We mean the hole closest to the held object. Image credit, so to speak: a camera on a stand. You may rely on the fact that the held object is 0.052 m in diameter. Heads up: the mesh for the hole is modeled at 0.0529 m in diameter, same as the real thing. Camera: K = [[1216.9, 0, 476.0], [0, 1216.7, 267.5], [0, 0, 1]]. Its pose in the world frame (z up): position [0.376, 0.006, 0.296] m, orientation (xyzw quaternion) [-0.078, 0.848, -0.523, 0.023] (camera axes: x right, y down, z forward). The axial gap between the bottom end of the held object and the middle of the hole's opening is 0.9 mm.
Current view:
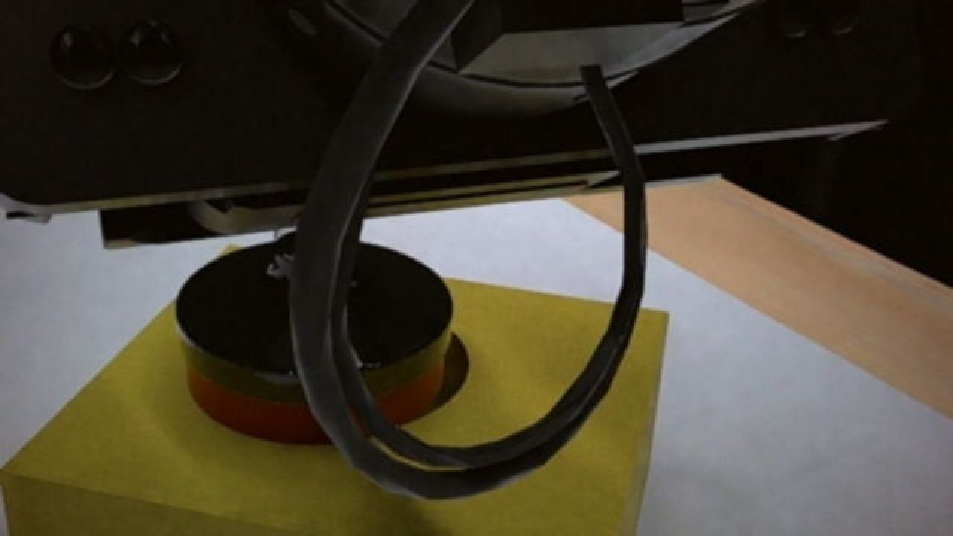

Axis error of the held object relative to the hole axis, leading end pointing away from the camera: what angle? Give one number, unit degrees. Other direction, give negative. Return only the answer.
+1
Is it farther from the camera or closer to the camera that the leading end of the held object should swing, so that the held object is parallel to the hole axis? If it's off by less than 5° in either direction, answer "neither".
neither
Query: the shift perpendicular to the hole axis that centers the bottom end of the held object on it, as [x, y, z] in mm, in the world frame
[-2.5, -6.0, 0.0]
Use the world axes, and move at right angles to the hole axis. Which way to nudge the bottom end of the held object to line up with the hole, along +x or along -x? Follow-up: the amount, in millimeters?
-x, 2.5 mm
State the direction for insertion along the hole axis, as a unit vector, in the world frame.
[0.00, 0.00, -1.00]
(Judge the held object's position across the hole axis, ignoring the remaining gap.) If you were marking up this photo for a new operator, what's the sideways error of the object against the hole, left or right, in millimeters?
Left, 4.0 mm
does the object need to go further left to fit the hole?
no
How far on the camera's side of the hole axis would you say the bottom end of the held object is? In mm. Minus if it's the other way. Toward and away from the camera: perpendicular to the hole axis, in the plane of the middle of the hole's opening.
+5.1
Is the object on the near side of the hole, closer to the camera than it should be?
Yes
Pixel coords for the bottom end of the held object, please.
(316, 370)
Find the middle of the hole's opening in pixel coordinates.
(336, 359)
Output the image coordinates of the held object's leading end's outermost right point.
(442, 368)
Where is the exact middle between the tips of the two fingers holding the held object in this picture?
(303, 83)
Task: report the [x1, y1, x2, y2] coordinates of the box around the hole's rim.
[202, 297, 468, 436]
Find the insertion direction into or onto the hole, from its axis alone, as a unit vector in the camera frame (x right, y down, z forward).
[-0.04, 0.89, 0.45]
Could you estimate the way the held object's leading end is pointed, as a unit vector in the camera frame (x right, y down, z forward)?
[-0.06, 0.88, 0.47]
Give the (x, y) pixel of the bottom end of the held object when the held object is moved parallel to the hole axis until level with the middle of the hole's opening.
(316, 373)
